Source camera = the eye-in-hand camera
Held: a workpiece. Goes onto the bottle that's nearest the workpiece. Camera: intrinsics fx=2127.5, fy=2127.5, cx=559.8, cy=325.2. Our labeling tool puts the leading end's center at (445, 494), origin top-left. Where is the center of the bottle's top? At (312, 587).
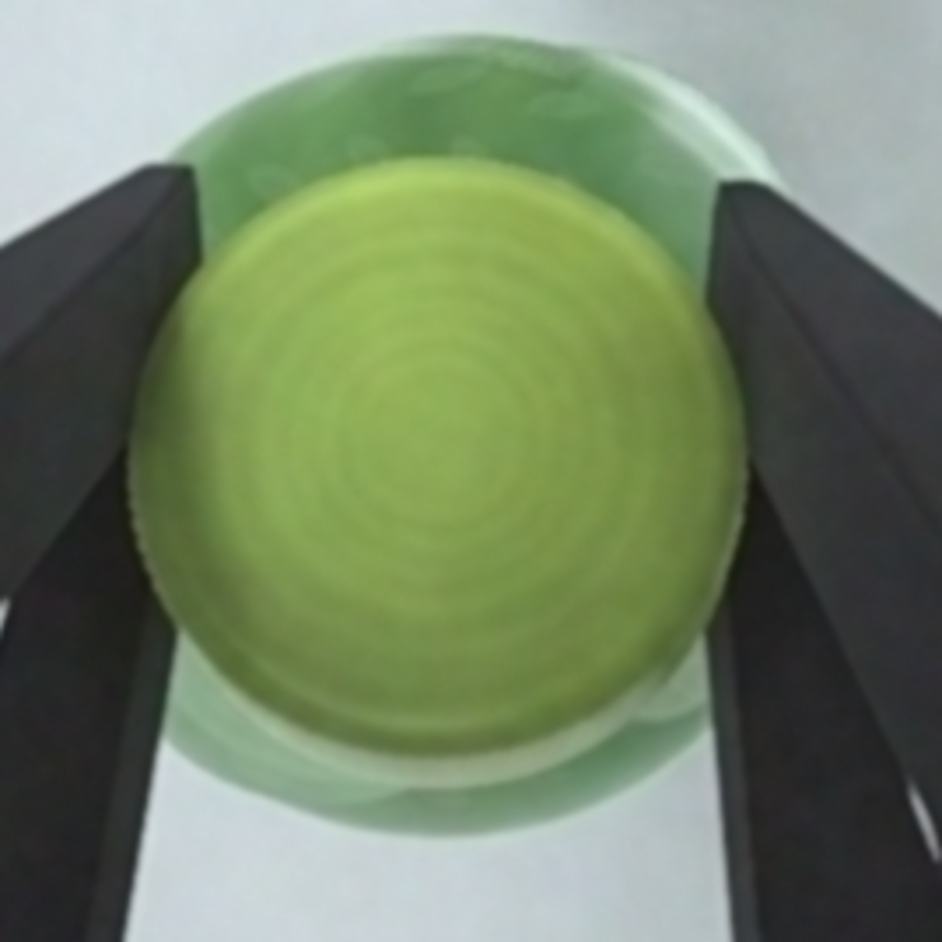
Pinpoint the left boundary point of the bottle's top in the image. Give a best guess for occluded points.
(88, 583)
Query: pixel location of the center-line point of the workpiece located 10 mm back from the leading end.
(438, 446)
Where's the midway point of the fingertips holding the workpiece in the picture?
(456, 267)
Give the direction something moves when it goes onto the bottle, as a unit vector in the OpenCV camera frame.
[0.08, -0.11, 0.99]
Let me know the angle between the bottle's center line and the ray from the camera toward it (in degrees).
17
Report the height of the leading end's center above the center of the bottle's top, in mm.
8
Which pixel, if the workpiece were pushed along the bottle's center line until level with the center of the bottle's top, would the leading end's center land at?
(463, 467)
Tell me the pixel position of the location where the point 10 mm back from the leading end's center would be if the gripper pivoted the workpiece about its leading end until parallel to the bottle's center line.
(418, 534)
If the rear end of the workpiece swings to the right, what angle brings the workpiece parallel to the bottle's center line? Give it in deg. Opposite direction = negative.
-5
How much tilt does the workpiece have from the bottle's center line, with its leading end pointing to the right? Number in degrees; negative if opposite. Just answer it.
-5
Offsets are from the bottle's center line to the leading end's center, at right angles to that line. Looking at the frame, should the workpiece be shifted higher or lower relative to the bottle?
Lower
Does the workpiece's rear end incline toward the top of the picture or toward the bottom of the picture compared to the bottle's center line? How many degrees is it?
24 deg up
